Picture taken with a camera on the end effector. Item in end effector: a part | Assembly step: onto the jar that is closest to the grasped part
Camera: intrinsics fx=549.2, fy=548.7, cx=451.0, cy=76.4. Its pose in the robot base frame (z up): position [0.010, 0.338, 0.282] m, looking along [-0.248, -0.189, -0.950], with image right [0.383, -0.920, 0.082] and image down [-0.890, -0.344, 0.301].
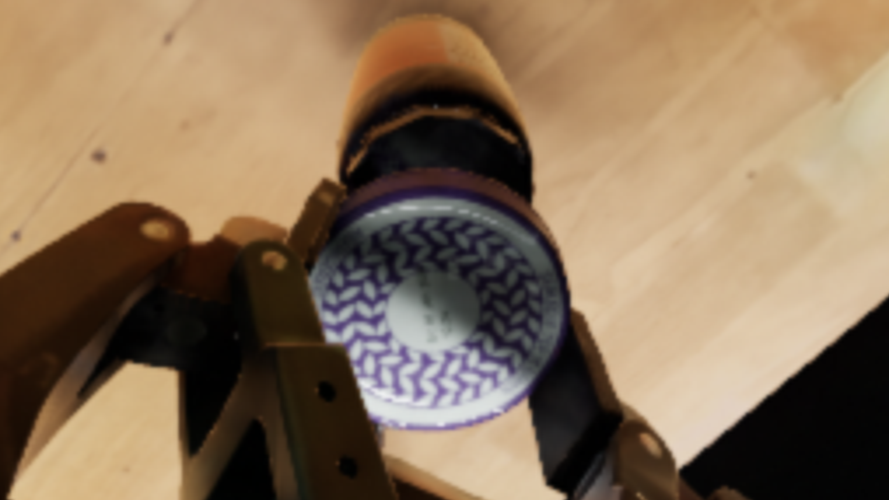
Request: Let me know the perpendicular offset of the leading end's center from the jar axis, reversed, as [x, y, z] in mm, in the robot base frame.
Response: [5.0, -2.4, 0.0]
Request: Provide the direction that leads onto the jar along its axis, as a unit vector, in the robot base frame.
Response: [0.00, 0.00, -1.00]
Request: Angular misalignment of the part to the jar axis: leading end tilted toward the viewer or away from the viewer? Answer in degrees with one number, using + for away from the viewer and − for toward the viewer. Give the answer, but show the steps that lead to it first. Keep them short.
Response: If it were straight, the part would be seen about 39° from end-on
It's seen about 34° from end-on
Its rear end leans 39 - 34 = 5° toward the viewer, so its leading end points away from the viewer
Final answer: 5
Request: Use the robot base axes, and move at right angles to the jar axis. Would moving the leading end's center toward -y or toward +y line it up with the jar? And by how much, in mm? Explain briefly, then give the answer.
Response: Move to the right ≈ 4.5 mm, along [0.46, -0.89, 0.00]
Move away from the viewer ≈ -3.4 mm, along [-0.89, -0.46, 0.00]
y: 4.5 × -0.89 + -3.4 × -0.46 = -2.4 mm
Final answer: 2.4 mm -y
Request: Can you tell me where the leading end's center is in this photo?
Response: (433, 291)
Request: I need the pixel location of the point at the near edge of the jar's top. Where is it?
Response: (432, 114)
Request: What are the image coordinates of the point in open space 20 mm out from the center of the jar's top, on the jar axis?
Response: (445, 240)
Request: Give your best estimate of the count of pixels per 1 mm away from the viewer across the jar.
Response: 2.8
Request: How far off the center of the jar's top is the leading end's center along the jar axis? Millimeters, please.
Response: 36.3 mm
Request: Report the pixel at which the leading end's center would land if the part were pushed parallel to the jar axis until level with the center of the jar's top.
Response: (427, 214)
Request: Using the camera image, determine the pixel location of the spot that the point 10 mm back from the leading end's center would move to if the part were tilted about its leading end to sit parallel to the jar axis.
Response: (435, 319)
